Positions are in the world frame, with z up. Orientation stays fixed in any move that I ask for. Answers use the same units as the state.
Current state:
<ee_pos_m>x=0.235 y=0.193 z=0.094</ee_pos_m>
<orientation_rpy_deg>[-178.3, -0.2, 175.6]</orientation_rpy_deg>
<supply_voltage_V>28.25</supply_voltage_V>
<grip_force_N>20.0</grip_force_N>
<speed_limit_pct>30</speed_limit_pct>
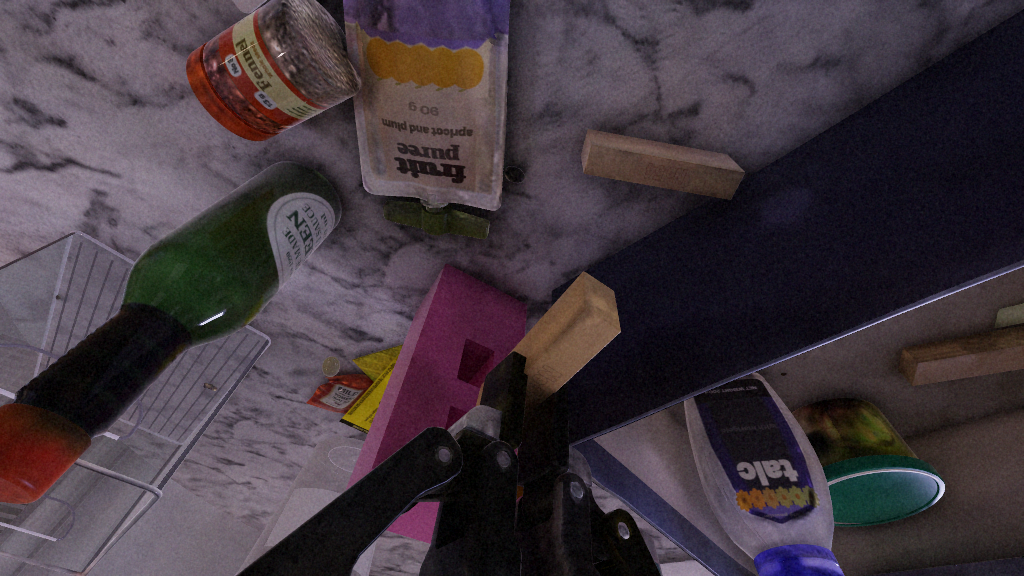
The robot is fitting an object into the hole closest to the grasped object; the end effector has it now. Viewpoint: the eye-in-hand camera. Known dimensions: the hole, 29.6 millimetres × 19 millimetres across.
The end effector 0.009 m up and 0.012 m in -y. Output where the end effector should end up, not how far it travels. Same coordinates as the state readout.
x=0.235 y=0.181 z=0.103
